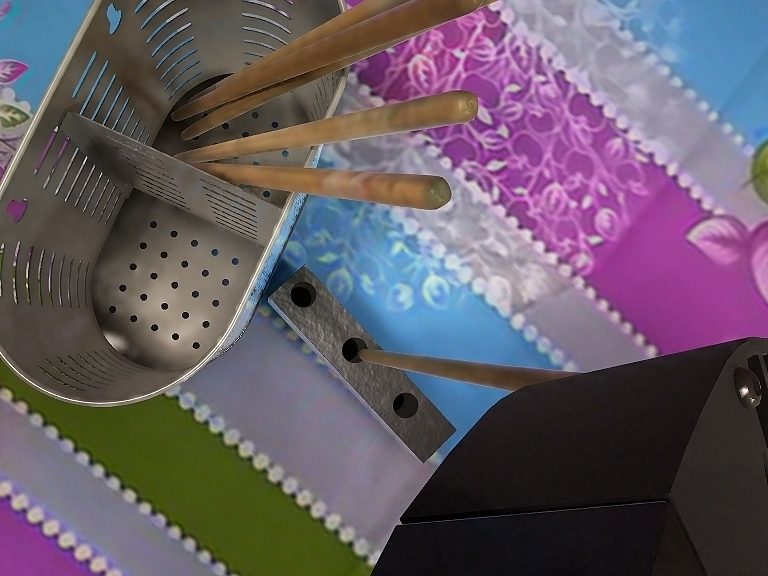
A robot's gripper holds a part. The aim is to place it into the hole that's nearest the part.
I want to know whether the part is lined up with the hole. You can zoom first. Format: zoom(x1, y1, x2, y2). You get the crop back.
zoom(310, 280, 410, 380)
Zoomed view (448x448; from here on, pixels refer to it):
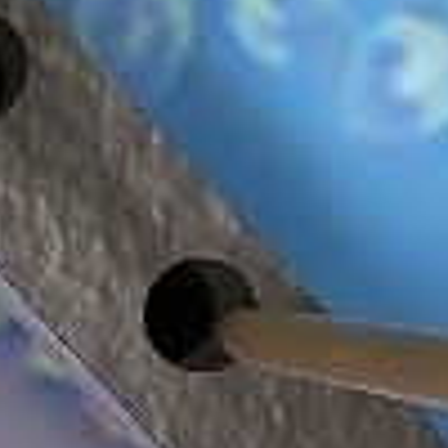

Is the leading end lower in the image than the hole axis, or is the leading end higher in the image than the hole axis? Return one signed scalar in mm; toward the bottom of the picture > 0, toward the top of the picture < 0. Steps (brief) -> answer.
Leading end at (234, 333), hole at (201, 315)
Gap along the axis ≈ 2.5 mm
Pushed straight in, it lands at (231, 332)
Its miss has a component of 17.5 px toward the bottom of the picture
Scale that way ≈ 10.99 px/mm
Offset = 17.5 / 10.99 = 1.6 mm
Answer: 1.6

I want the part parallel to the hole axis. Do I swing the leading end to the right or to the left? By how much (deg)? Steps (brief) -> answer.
Leading end at (234, 333)
30 mm back along its center line: (338, 348)
If it were straight, that would be at (281, 340)
The difference has a component of 57.8 px to the right
At about 12.02 px/mm, that's 57.8 / 12.02 = 4.8 mm
Its tail end leans asin(4.8 / 30) = 9° that way, so its leading end points to the left
Answer: 9° right

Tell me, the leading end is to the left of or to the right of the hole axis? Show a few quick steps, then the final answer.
Leading end at (234, 333), hole at (201, 315)
Gap along the axis ≈ 2.5 mm
Pushed straight in, it lands at (231, 332)
Its miss has a component of 30.4 px to the right
Scale that way ≈ 10.88 px/mm
Offset = 30.4 / 10.88 = 2.8 mm
Answer: right

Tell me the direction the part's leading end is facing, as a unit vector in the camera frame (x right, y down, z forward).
[-0.31, 0.04, 0.95]

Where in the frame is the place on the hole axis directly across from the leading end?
(204, 315)
